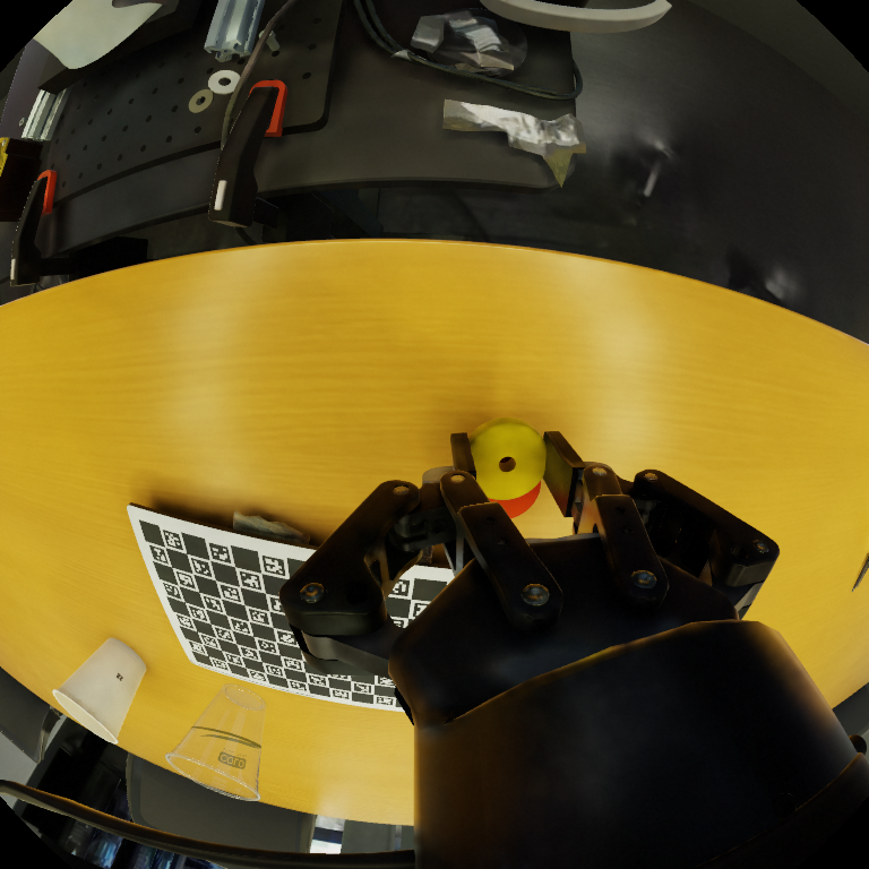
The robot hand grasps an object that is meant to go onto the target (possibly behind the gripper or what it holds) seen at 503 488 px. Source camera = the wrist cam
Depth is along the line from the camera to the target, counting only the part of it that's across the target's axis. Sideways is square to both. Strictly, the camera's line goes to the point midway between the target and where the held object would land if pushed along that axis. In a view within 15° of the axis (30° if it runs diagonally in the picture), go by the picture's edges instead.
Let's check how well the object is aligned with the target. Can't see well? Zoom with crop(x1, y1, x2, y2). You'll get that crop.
crop(360, 280, 620, 540)
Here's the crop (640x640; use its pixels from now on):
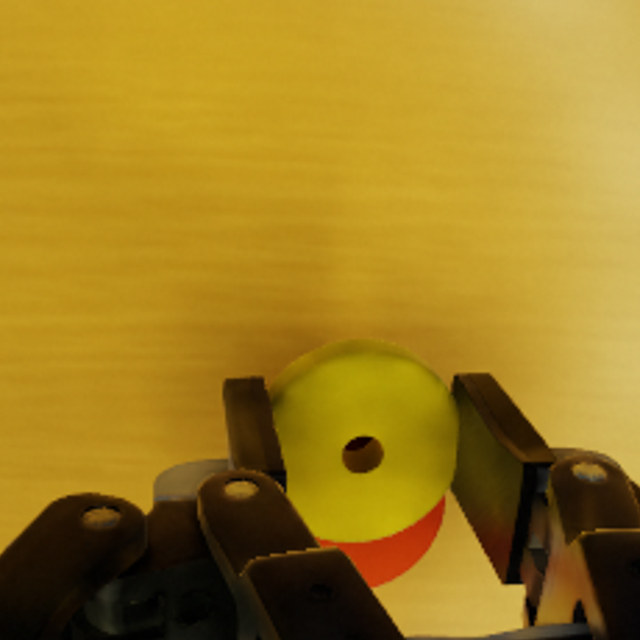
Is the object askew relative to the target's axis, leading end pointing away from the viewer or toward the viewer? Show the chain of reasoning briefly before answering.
Leading end at [353, 432]
10 mm back along its center line: [363, 457]
If it were straight, that would be at [362, 454]
The difference has a component of 3.3 px away from the viewer
At about 5.13 px/mm, that's 3.3 / 5.13 = 0.6 mm
Its tail end leans asin(0.6 / 10) = 3° that way, so its leading end points toward the viewer
So: Toward
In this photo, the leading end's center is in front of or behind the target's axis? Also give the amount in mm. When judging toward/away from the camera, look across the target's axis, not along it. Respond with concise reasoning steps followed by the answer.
Leading end at [353, 432], target at [353, 513]
Gap along the axis ≈ 3.7 mm
Pushed straight on, it lands at [350, 424]
Its miss has a component of 84.5 px toward the viewer
Scale that way ≈ 4.65 px/mm
Offset = 84.5 / 4.65 = 18.2 mm
So: In front, 18.2 mm
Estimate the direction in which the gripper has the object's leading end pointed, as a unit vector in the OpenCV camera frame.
[-0.02, -0.39, 0.92]
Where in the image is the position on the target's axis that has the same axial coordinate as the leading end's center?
[356, 522]
